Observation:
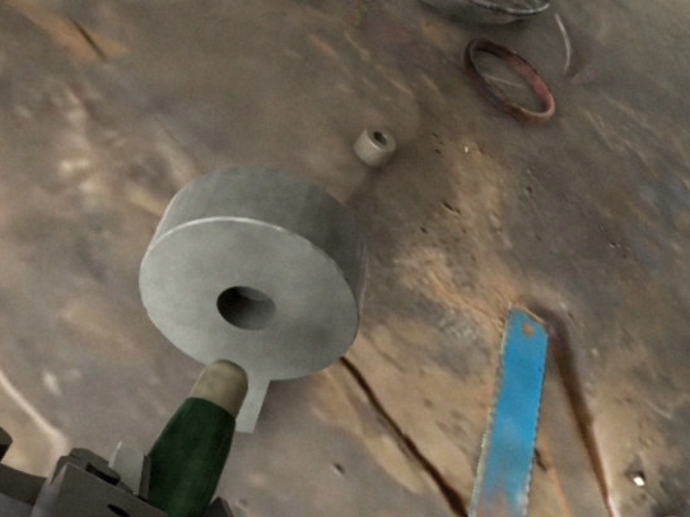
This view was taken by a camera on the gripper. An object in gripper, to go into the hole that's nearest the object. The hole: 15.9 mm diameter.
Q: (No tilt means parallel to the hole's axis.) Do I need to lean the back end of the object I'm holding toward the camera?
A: Yes.
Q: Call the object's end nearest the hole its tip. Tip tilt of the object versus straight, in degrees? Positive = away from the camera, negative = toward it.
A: -10°
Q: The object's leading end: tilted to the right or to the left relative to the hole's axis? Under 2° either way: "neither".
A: Right
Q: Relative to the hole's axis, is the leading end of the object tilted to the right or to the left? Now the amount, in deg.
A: Right, 8°
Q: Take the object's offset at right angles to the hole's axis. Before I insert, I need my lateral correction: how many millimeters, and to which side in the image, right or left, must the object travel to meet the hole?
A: 0.7 mm, left
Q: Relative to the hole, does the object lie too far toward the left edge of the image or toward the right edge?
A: It lies too far toward the right edge.
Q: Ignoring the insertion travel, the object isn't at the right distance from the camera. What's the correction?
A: Move it farther from the camera.
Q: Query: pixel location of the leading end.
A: [232, 367]
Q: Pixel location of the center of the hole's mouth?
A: [246, 309]
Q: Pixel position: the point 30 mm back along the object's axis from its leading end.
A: [174, 485]
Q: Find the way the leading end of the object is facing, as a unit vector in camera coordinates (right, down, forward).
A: [0.37, -0.80, 0.48]
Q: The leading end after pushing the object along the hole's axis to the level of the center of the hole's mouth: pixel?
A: [257, 285]
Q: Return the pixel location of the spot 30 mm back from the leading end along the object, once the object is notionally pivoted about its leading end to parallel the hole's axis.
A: [196, 482]
